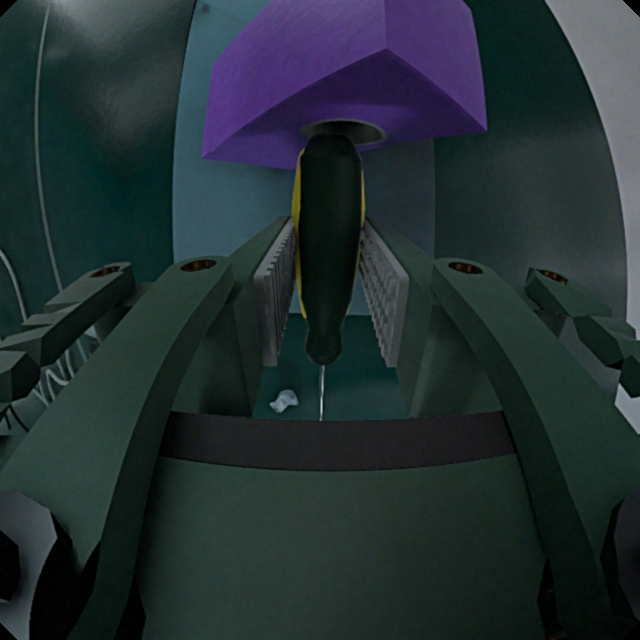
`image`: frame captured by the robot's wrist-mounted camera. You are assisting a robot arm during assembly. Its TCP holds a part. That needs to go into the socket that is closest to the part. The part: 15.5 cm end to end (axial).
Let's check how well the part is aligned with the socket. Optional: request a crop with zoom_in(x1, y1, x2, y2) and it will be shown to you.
zoom_in(170, 40, 500, 370)
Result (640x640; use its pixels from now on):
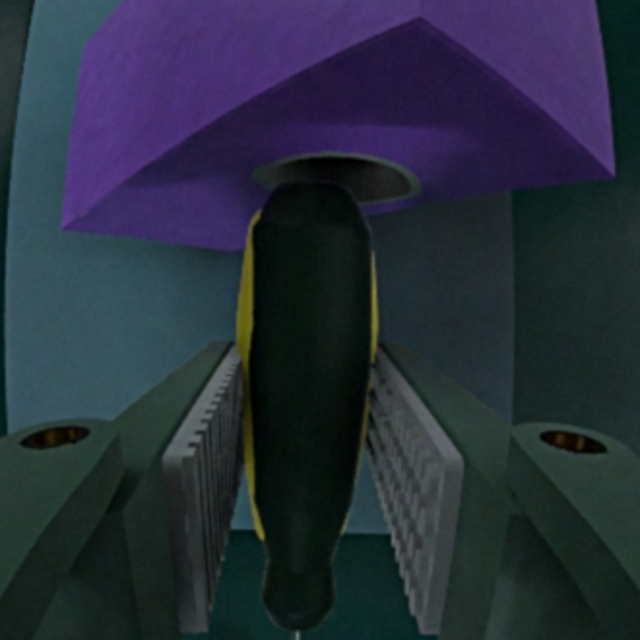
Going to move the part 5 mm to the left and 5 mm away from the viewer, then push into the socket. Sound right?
No. That move goes the wrong way. Swing the part's rear end 9° toward the viewer, pivoting on its leading end. Move the part 5 mm to the right and 5 mm away from the viewer. Then push it straight in.
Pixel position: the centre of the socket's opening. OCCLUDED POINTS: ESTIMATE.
(338, 181)
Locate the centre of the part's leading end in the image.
(312, 181)
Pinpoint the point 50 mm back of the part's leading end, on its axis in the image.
(303, 434)
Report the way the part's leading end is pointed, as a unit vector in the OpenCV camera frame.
[0.03, -0.91, -0.41]
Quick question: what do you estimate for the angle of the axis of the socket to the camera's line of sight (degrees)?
70°
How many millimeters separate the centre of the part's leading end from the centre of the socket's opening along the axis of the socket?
2 mm
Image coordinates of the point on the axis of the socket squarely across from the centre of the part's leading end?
(338, 189)
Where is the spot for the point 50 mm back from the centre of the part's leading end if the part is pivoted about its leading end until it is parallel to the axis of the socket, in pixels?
(302, 441)
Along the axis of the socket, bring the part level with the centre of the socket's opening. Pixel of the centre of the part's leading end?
(312, 172)
